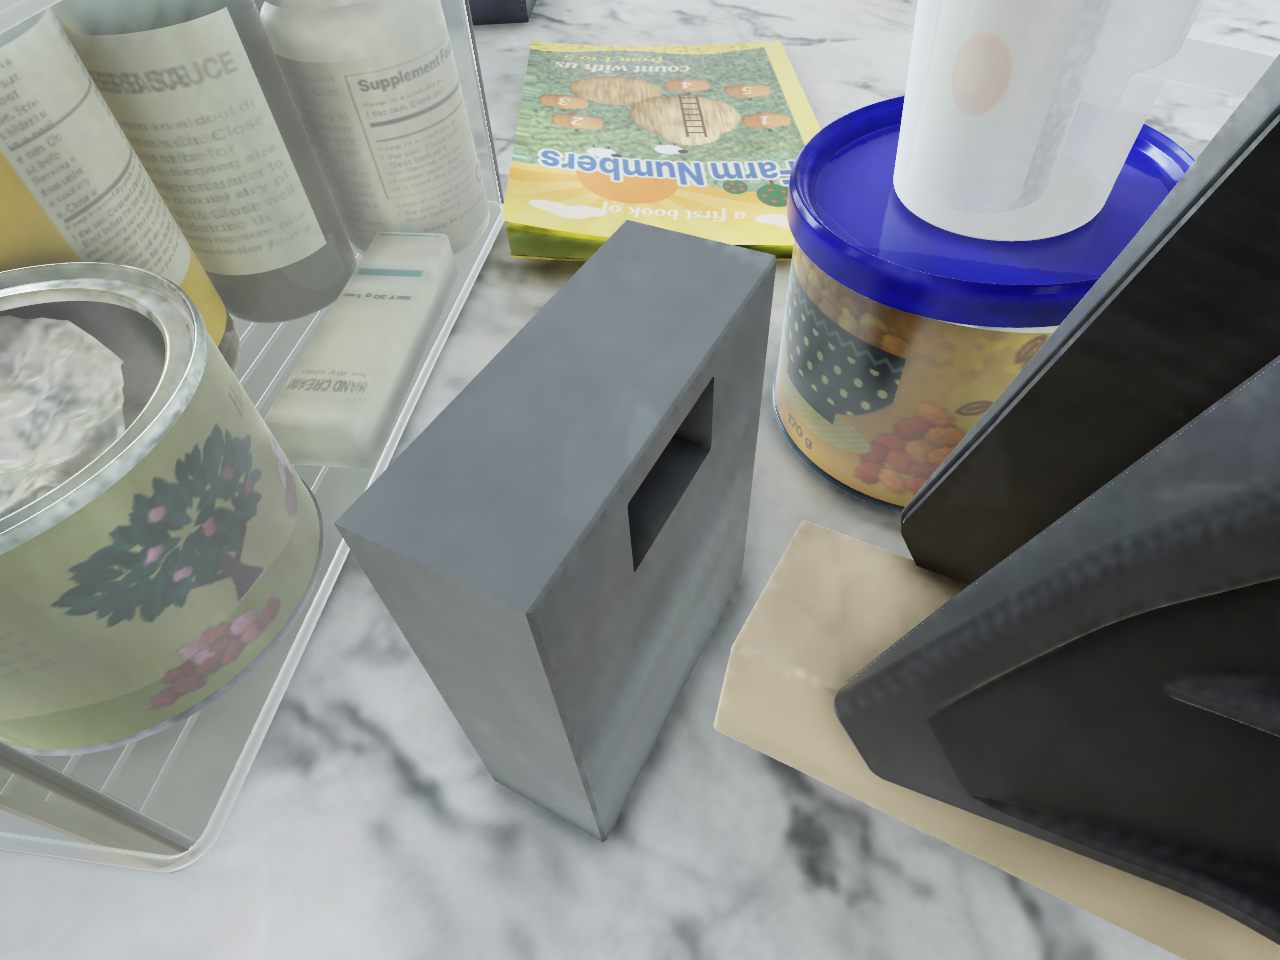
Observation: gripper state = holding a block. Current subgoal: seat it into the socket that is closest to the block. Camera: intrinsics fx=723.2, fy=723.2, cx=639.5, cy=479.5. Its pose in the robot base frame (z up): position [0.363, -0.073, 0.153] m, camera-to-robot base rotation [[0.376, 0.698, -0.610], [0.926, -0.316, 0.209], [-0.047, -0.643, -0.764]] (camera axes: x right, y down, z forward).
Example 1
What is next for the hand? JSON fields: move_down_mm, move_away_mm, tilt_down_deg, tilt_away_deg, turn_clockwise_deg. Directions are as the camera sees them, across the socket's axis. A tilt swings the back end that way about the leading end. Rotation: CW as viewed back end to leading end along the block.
{"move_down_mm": -13.4, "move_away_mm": 5.8, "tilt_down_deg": 0, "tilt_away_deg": 0, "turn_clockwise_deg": -15}
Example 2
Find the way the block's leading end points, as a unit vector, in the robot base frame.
[-0.77, -0.64, 0.00]
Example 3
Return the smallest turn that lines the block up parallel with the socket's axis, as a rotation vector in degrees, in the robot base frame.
[0, 0, 0]
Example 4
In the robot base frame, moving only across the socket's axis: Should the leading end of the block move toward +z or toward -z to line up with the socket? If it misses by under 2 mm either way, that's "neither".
+z
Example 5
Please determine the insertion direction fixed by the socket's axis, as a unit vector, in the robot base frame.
[-0.76, -0.64, 0.00]
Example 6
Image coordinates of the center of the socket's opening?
(674, 473)
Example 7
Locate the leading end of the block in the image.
(759, 617)
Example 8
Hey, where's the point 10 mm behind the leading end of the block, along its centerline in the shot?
(839, 651)
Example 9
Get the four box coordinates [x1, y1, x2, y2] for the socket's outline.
[627, 374, 714, 573]
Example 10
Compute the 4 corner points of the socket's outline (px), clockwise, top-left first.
(714, 374), (711, 448), (634, 573), (627, 504)
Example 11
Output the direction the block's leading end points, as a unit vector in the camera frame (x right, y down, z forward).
[-0.88, -0.33, 0.33]
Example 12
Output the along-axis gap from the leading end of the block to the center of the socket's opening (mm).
18.5
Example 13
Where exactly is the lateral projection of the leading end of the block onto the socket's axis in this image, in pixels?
(802, 519)
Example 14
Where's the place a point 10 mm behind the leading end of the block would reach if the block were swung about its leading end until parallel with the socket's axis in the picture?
(840, 651)
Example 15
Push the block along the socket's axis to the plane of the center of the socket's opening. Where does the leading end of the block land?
(626, 561)
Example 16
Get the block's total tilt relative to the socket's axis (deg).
0
